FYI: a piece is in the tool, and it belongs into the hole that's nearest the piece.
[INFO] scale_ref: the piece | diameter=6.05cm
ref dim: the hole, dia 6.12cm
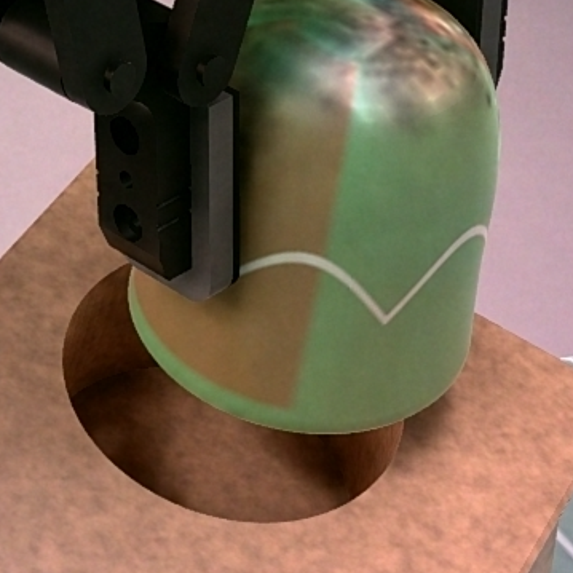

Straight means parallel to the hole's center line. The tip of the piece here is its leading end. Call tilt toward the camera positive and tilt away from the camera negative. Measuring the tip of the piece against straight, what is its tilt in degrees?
+3.7°
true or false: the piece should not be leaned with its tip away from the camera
false
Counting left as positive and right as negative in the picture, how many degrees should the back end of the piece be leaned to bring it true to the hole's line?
-6.7°
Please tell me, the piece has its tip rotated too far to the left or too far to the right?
Too far to the right.
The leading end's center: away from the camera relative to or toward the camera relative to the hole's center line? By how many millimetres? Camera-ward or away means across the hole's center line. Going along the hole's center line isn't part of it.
away, 12.0 mm
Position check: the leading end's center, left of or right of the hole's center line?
right
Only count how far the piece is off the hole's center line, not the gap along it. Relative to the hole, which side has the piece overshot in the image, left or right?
Right
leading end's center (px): (299, 311)
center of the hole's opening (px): (235, 378)
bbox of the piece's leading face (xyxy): [128, 197, 470, 437]
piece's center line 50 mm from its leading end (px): (345, 86)
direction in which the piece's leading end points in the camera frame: [-0.10, 0.74, 0.67]
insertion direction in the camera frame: [-0.19, 0.66, 0.72]
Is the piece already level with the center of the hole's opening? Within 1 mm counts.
no
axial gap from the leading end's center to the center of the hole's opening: 9.0 mm
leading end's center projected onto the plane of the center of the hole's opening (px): (286, 343)
